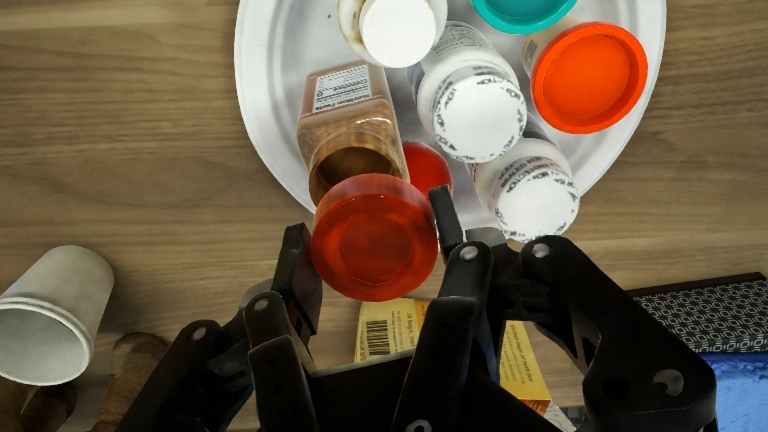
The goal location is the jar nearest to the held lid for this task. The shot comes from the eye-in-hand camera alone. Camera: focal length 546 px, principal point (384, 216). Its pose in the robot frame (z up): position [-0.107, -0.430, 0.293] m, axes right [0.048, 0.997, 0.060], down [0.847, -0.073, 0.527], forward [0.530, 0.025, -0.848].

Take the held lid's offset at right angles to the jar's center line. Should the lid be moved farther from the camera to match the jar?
No
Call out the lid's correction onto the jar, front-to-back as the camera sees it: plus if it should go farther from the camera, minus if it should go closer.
-5.9 mm
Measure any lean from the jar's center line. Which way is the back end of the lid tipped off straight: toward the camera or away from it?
The back end is tipped toward the camera.
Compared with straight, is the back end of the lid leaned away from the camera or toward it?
Toward the camera
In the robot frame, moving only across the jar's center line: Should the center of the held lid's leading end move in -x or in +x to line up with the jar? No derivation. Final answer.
-x
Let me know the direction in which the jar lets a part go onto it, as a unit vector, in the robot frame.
[0.00, 0.00, -1.00]
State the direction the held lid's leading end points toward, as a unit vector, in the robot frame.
[0.04, 0.04, -1.00]
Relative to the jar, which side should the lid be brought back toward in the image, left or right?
Left
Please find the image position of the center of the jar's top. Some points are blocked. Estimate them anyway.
(356, 186)
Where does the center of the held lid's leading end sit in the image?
(374, 228)
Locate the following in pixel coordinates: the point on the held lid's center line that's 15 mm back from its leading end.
(374, 251)
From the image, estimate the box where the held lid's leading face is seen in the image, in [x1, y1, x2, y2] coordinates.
[313, 172, 435, 278]
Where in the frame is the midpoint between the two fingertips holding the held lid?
(373, 221)
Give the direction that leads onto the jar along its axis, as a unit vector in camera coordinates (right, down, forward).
[-0.06, -0.53, 0.85]
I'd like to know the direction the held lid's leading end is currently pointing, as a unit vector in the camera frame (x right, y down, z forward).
[-0.02, -0.49, 0.87]
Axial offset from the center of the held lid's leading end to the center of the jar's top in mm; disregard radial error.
21.6 mm
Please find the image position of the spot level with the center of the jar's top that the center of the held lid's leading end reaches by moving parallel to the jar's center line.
(372, 198)
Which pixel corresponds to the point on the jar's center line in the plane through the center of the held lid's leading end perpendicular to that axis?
(357, 216)
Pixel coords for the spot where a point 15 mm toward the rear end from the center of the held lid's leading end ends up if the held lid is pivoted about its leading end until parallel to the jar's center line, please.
(376, 252)
